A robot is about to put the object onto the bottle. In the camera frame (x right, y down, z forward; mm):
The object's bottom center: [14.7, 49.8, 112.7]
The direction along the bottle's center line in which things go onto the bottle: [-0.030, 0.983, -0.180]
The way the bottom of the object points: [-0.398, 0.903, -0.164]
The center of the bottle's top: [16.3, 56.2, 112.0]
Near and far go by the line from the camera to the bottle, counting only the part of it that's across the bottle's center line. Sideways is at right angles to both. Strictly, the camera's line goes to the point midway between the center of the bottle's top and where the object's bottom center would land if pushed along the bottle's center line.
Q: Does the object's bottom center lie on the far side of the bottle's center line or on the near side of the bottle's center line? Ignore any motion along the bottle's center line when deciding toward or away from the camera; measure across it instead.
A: near side

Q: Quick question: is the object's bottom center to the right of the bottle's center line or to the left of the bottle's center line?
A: left

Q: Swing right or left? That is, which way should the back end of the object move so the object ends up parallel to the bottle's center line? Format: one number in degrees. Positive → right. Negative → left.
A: -21.5
